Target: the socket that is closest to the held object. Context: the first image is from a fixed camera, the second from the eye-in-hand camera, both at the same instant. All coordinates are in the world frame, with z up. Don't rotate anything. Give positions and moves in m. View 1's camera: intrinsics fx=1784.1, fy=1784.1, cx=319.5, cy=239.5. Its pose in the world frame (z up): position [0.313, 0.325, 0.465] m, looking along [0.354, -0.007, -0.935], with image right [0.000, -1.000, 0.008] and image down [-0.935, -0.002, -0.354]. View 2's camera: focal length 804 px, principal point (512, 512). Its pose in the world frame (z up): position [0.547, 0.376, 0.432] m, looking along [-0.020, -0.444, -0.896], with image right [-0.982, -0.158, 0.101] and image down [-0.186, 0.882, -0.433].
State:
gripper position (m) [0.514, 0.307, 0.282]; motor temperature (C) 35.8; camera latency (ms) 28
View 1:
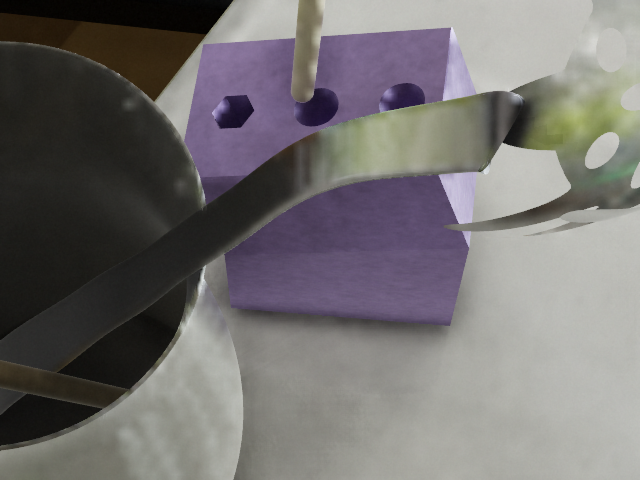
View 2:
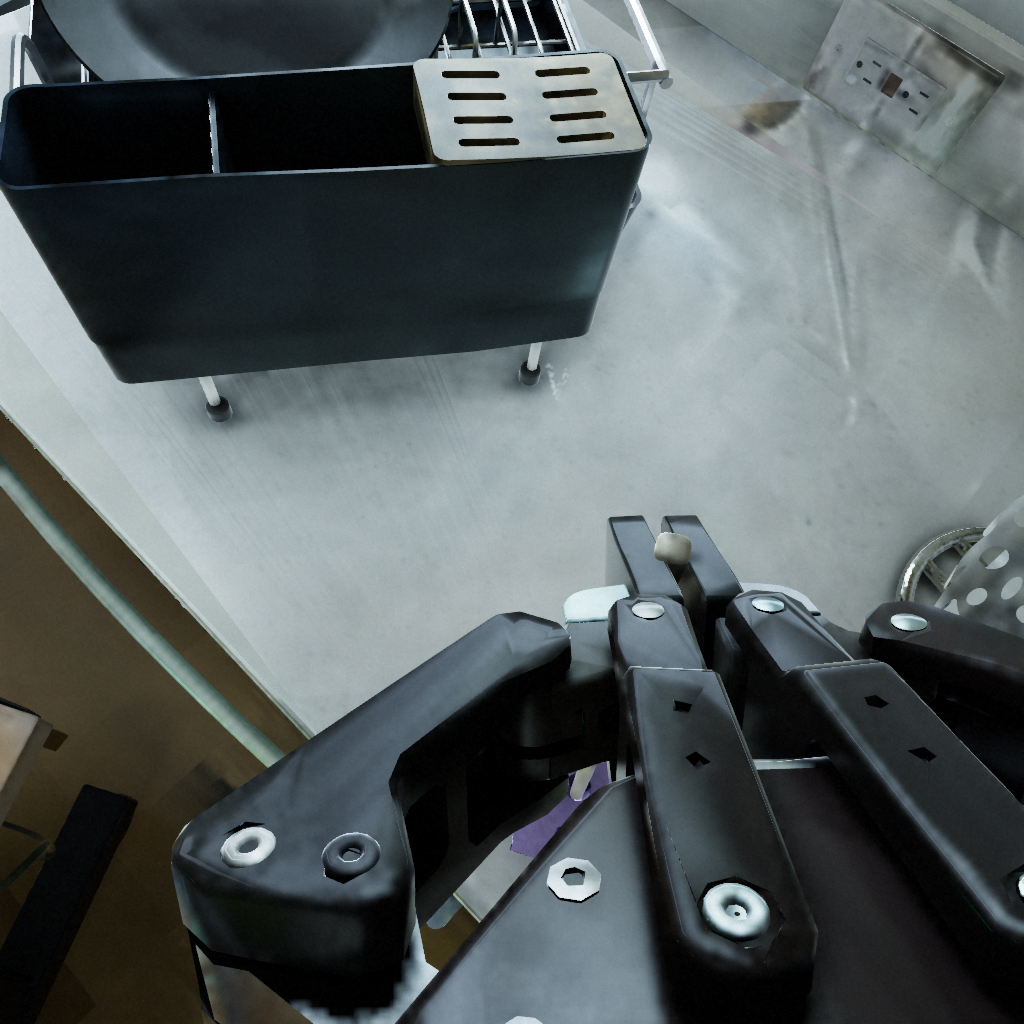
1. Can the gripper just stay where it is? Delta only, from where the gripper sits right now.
[0.000, 0.000, 0.000]

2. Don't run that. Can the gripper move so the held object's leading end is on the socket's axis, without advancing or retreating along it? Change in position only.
[0.000, -0.002, 0.001]

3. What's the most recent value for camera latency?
28 ms
